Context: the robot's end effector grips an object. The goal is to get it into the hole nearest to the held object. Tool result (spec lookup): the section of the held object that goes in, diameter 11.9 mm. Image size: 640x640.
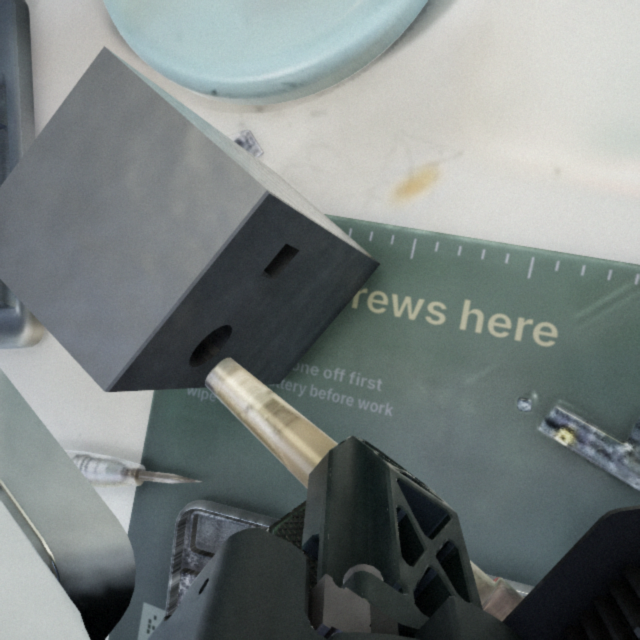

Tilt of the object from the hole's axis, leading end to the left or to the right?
left
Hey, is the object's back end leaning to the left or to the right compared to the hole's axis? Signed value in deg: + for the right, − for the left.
3
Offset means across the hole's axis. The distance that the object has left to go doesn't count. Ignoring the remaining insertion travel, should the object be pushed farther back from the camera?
Yes.
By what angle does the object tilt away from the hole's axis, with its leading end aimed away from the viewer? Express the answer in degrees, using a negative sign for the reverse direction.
-2
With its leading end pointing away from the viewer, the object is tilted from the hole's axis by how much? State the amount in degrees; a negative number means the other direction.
-2
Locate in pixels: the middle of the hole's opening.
[210, 346]
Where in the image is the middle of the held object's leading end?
[217, 371]
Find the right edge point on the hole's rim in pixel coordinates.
[231, 326]
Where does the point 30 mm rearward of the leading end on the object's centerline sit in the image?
[309, 454]
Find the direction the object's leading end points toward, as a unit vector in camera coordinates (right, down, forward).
[-0.74, -0.63, 0.23]
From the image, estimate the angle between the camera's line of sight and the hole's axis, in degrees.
70 degrees
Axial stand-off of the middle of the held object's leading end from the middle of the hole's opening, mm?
7.5 mm
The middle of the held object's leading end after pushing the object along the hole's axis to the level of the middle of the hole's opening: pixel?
[196, 350]
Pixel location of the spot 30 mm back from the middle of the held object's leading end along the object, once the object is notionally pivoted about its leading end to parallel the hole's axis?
[304, 459]
